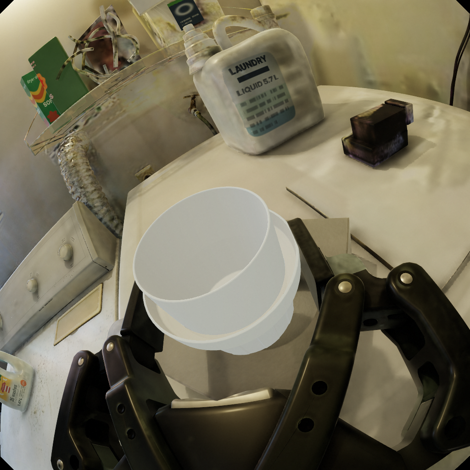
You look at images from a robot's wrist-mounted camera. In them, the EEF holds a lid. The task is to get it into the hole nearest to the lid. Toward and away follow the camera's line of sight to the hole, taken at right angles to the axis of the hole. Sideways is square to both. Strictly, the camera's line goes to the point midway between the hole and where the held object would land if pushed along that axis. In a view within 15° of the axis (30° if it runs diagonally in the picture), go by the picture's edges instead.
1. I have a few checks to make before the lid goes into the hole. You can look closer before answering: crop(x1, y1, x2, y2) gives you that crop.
crop(100, 190, 380, 470)
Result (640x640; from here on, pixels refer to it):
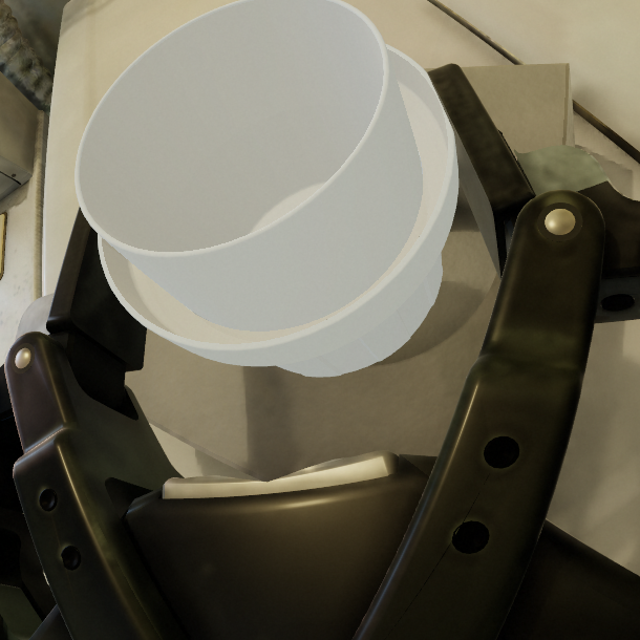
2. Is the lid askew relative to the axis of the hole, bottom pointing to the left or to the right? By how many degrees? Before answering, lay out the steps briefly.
Bottom at (330, 269)
50 mm back along its center line: (251, 153)
If it were straight, that would be at (227, 156)
The difference has a component of 20.8 px to the right
At about 5.35 px/mm, that's 20.8 / 5.35 = 3.9 mm
Its top leans asin(3.9 / 50) = 4° that way, so its bottom points to the left
So: left, 4 deg
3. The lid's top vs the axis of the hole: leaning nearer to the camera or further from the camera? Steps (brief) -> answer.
If it were straight, the lid would be seen about 35° from end-on
It's seen about 31° from end-on
Its top leans 35 - 31 = 4° nearer to the camera, so its bottom points further from the camera
So: nearer
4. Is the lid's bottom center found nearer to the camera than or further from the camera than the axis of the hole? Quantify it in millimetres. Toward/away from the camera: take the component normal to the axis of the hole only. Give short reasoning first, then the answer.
Bottom at (330, 269), hole at (376, 244)
Gap along the axis ≈ 5.5 mm
Pushed straight in, it lands at (338, 278)
Its miss has a component of 2.5 px nearer to the camera
Scale that way ≈ 3.1 px/mm
Offset = 2.5 / 3.1 = 0.8 mm
So: nearer, 0.8 mm
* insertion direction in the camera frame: [0.42, 0.66, 0.63]
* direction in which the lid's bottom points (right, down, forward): [0.32, 0.67, 0.67]
